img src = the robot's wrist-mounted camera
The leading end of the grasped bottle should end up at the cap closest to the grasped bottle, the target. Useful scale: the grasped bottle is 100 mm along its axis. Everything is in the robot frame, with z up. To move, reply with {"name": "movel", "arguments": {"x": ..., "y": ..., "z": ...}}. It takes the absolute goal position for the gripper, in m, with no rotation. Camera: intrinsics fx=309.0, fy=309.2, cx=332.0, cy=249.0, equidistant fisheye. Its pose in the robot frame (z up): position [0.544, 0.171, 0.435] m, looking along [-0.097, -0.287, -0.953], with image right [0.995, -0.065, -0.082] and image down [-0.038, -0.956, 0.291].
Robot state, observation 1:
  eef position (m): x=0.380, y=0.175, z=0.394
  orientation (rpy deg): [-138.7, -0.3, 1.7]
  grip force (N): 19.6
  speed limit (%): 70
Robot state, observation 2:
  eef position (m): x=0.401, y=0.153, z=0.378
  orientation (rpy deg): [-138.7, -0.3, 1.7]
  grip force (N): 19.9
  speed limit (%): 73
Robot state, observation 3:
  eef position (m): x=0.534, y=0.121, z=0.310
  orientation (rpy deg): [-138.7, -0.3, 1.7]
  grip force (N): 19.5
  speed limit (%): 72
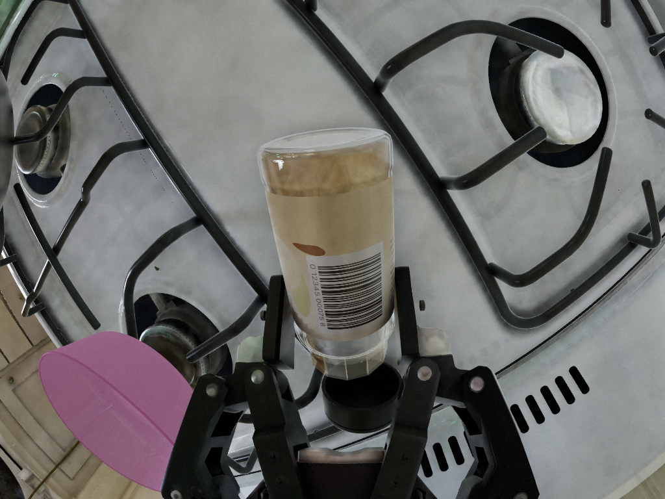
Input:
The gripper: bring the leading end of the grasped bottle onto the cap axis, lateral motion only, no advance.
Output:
{"name": "movel", "arguments": {"x": 0.540, "y": 0.121, "z": 0.308}}
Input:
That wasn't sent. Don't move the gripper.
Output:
{"name": "movel", "arguments": {"x": 0.534, "y": 0.121, "z": 0.310}}
